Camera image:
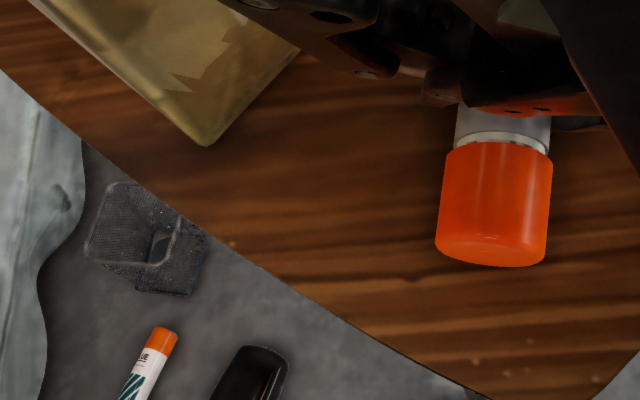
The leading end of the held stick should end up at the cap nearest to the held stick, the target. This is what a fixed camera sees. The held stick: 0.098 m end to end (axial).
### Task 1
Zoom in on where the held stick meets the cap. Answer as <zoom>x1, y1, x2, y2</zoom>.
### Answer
<zoom>400, 50, 600, 250</zoom>
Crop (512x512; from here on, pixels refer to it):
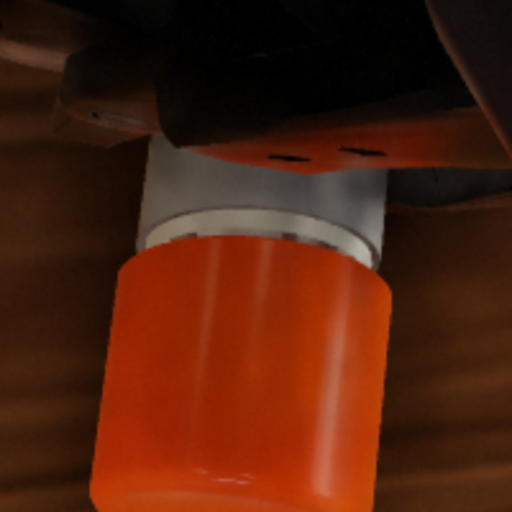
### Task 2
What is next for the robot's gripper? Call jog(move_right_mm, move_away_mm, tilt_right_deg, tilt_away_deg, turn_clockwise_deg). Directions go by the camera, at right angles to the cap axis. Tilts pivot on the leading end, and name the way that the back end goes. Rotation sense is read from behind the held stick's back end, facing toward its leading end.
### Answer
jog(-0.1, 0.0, 0, -1, 0)
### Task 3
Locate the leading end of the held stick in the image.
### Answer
[252, 284]
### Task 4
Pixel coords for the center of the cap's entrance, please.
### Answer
[251, 288]
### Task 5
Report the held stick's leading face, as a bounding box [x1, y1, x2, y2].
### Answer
[142, 239, 366, 325]
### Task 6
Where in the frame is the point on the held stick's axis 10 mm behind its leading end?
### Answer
[261, 196]
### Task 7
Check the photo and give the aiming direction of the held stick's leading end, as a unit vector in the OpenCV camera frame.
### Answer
[-0.18, 0.94, -0.29]
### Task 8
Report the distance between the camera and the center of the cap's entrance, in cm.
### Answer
17.4 cm
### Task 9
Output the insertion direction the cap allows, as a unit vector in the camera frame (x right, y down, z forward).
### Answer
[-0.18, 0.94, -0.28]
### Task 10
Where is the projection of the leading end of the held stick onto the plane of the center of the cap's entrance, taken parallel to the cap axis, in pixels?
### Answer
[252, 288]
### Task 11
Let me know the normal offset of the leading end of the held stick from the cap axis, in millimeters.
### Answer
0 mm
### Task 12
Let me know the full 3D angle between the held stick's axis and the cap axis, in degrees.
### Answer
1°
